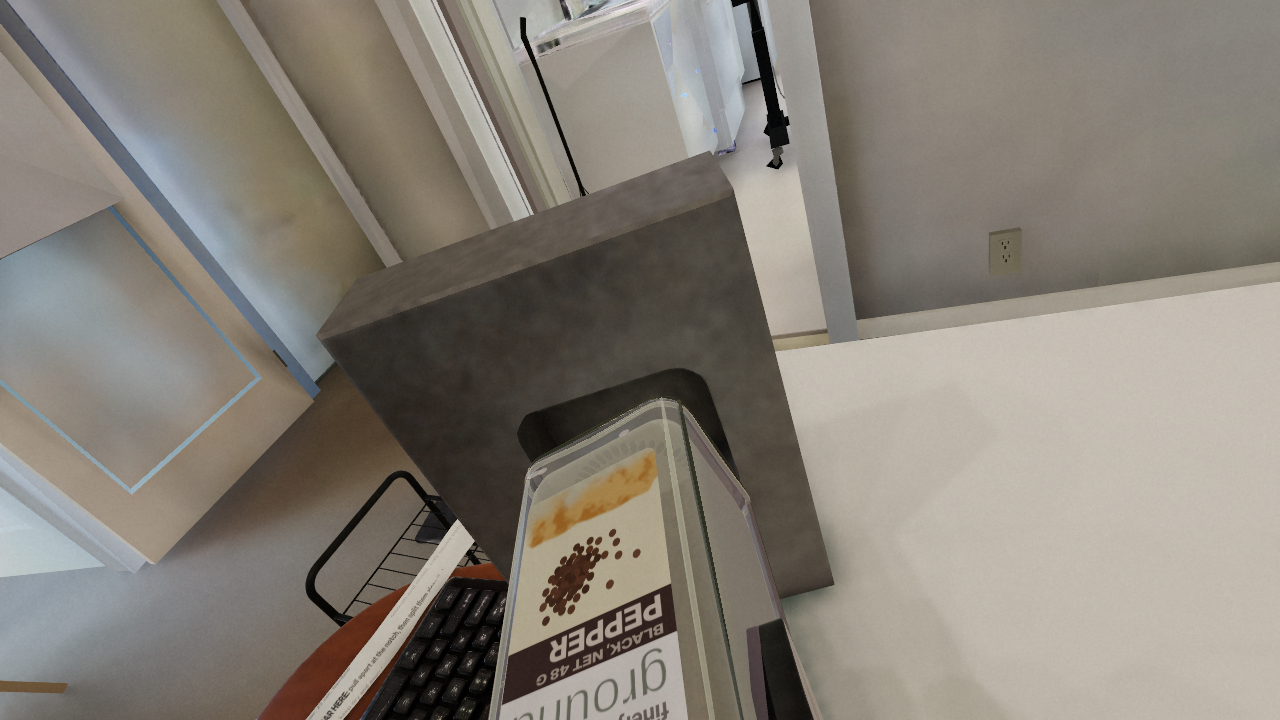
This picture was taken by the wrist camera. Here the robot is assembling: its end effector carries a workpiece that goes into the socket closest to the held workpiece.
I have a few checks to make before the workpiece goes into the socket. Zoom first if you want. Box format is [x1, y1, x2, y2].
[380, 80, 1020, 720]
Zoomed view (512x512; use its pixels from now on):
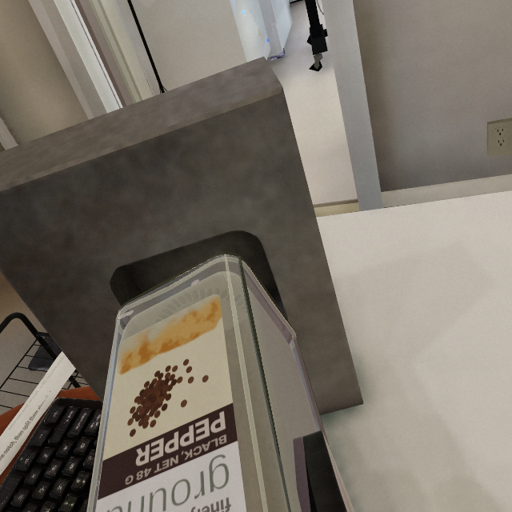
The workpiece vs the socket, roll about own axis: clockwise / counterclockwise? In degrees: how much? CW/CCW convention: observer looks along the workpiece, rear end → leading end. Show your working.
Across its leading end, its midline runs from [149, 351] to [269, 291]
Matched to the socket, that would run from [142, 341] to [274, 302]
So it's rolled about 12° counterclockwise
So: counterclockwise, 12 degrees
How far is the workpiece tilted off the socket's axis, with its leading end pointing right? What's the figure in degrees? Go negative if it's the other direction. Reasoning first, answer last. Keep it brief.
Leading end at [207, 322]
50 mm back along its center line: [221, 483]
If it were straight, that would be at [223, 490]
The difference has a component of 1.5 px left
At about 4.68 px/mm, that's 1.5 / 4.68 = 0.3 mm
Its rear end leans asin(0.3 / 50) = 0° that way
So: 0
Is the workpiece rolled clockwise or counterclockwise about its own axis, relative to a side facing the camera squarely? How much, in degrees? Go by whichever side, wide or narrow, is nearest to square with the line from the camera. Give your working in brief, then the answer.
Across its leading end, its midline runs from [149, 351] to [269, 291]
Square to the camera, that would run from [137, 328] to [276, 316]
So it's rolled about 27° counterclockwise
So: counterclockwise, 27 degrees
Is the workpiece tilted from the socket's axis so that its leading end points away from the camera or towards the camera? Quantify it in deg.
away, 3 degrees
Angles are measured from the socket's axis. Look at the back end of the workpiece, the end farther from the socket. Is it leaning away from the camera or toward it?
Toward it
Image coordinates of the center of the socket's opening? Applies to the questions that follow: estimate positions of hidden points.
[203, 304]
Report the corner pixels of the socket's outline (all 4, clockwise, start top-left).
[100, 272], [255, 223], [293, 333], [161, 370]
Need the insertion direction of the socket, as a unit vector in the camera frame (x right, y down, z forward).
[-0.07, -0.56, 0.83]
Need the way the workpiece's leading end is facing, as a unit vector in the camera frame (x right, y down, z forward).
[-0.06, -0.51, 0.86]
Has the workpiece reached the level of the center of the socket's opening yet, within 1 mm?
no
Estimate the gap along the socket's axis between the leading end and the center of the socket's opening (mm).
7.6 mm
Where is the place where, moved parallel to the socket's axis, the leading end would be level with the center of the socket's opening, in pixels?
[205, 304]
